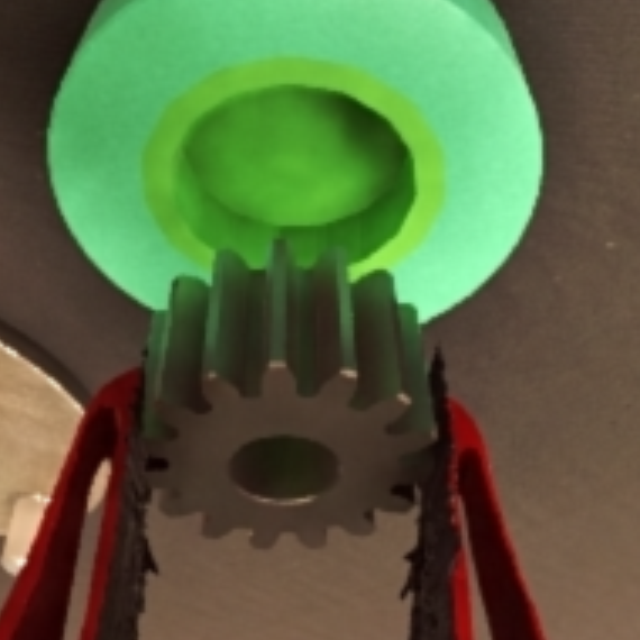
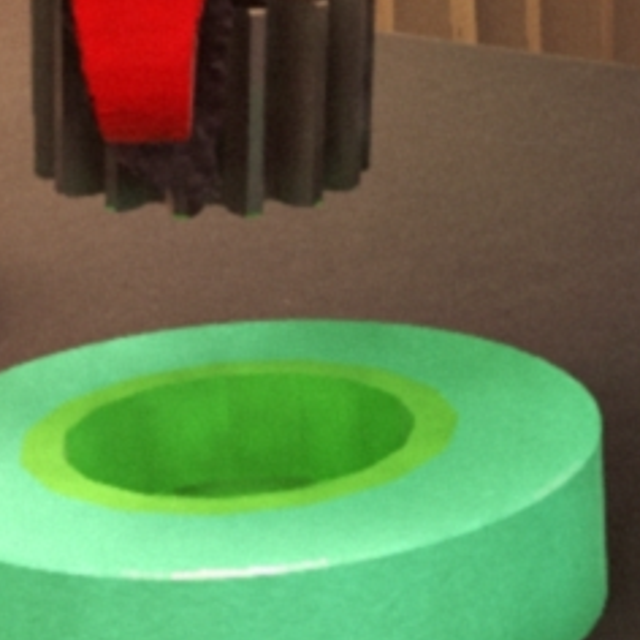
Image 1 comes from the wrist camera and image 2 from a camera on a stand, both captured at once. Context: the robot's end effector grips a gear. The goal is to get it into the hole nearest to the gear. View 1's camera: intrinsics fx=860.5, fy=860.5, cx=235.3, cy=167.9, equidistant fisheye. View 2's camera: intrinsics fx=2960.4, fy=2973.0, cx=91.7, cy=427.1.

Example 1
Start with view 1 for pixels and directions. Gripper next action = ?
Tilt the gear's rear end 5 deg farther from the camera, pivoting on its leading end. Shift the gear 2 mm closer to the camera. Then guide it straight in.
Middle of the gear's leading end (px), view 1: (285, 343)
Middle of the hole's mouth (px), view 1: (293, 188)
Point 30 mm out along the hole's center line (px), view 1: (286, 308)
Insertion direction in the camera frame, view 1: [0.08, -0.62, 0.78]
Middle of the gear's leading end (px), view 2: (200, 166)
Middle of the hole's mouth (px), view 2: (237, 432)
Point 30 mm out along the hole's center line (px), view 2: (219, 209)
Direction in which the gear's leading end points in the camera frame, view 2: [0.00, 0.93, 0.38]
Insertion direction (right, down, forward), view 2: [0.09, 0.94, 0.34]
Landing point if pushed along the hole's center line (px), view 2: (222, 433)
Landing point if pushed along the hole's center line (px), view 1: (293, 197)
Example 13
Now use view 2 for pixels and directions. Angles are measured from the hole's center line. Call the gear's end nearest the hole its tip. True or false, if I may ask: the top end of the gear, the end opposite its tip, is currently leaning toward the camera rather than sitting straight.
True
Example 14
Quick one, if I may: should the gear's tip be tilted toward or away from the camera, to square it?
Toward
